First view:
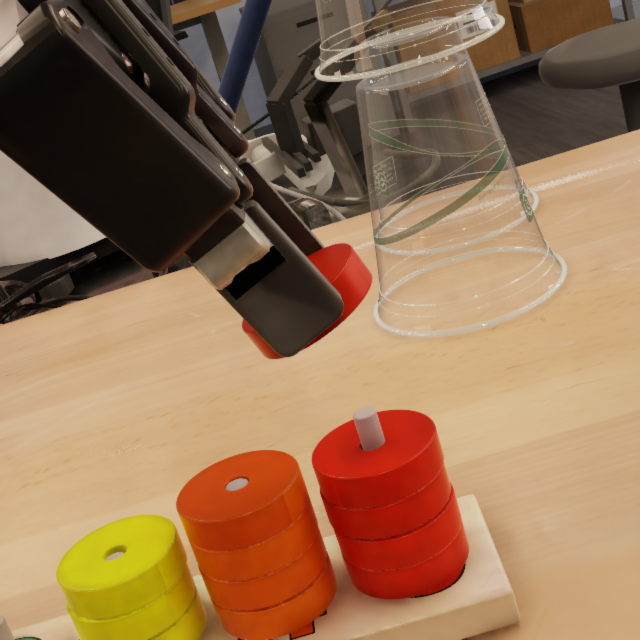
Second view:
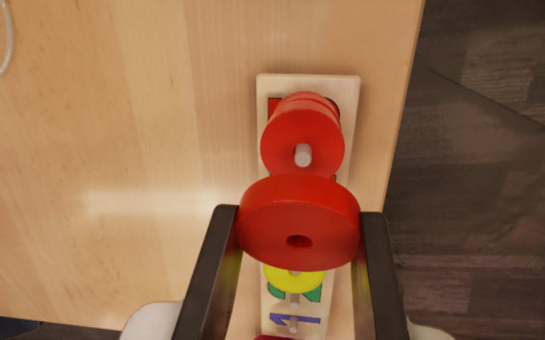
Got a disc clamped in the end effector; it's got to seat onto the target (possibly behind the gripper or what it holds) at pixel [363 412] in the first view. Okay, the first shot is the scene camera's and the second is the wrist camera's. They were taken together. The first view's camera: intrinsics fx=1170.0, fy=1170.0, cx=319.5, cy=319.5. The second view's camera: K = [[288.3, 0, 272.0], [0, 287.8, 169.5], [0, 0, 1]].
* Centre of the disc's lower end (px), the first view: [317, 314]
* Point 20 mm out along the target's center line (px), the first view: [344, 349]
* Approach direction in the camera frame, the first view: [0.28, 0.89, 0.36]
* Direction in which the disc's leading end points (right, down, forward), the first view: [0.58, 0.75, 0.31]
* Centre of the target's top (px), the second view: [302, 160]
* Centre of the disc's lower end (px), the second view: [298, 213]
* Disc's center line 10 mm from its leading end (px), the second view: [296, 241]
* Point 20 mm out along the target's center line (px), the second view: [301, 183]
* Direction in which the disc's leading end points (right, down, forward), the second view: [0.13, -0.70, 0.70]
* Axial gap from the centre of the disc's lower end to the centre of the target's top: 32 mm
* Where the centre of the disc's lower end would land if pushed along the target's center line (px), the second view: [301, 169]
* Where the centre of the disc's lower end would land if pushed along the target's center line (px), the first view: [350, 415]
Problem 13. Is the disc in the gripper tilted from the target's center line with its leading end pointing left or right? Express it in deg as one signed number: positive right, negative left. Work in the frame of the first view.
+19.3
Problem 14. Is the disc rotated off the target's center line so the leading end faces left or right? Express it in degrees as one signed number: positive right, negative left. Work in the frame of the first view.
+19.3
